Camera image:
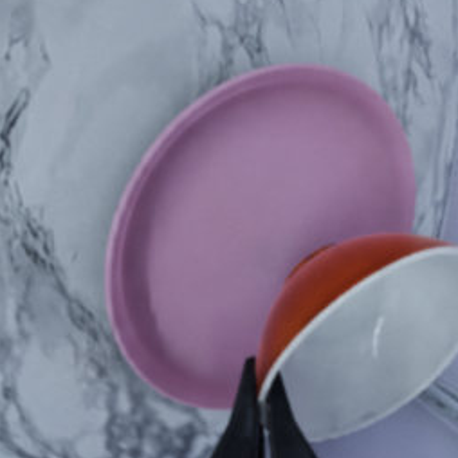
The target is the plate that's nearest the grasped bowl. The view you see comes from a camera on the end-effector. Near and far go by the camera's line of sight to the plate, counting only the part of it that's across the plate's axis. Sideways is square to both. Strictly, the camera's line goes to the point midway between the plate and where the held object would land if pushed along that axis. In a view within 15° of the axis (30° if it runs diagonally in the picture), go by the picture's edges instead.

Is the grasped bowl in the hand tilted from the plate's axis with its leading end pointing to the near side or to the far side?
Far side
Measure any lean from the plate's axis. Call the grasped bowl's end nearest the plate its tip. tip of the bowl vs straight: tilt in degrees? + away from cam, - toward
+8°
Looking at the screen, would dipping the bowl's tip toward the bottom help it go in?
Yes
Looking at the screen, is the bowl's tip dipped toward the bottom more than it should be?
No
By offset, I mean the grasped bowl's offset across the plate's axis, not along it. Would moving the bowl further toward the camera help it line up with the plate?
Yes
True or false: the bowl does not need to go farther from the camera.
True
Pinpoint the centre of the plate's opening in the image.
[308, 267]
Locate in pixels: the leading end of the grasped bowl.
[330, 290]
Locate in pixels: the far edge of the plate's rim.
[375, 314]
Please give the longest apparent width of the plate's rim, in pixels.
364
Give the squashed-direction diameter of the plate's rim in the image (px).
269
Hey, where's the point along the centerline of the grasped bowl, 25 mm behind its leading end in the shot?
[354, 320]
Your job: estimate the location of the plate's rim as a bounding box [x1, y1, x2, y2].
[112, 69, 414, 407]
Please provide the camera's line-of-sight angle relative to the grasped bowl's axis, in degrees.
49
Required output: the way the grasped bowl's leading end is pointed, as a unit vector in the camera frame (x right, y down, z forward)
[-0.33, -0.50, 0.80]
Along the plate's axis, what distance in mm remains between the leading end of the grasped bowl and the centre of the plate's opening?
8.7 mm
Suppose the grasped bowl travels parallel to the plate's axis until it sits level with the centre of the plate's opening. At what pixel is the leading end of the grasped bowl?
[320, 283]
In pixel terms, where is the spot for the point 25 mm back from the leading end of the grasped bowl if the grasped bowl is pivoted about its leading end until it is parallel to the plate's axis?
[364, 313]
